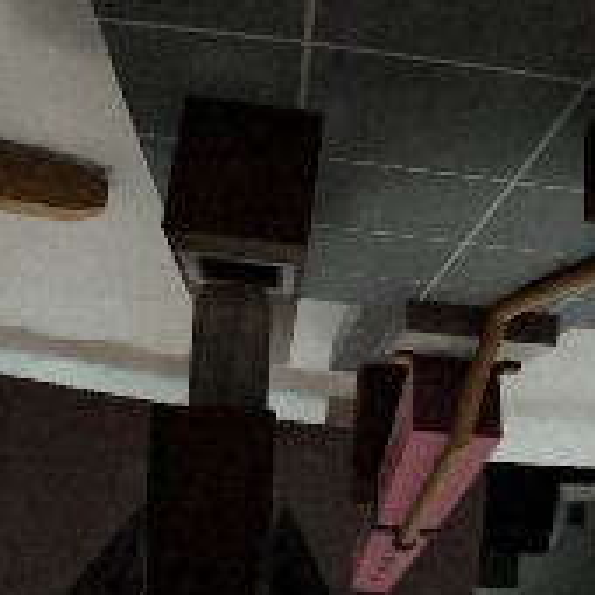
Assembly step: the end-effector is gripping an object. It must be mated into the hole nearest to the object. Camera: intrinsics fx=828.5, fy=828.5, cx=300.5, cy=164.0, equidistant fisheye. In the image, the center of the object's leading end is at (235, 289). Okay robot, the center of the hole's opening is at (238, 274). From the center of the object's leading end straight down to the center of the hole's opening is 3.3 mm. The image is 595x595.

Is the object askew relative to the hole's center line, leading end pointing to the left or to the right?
left

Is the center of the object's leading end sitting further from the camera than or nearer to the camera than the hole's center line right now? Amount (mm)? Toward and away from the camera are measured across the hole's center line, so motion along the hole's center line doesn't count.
nearer, 5 mm

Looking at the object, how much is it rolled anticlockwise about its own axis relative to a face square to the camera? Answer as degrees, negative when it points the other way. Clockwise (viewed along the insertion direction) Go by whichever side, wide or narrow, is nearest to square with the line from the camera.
3

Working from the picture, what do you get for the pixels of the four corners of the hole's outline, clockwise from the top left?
(195, 256), (279, 267), (278, 290), (202, 279)

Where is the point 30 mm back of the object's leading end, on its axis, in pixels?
(225, 513)

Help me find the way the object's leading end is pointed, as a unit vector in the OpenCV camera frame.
[0.04, -0.95, 0.32]

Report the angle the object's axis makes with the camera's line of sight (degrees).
80°

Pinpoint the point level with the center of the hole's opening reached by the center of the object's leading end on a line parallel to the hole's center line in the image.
(239, 266)

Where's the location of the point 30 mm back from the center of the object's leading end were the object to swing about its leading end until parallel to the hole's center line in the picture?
(204, 512)
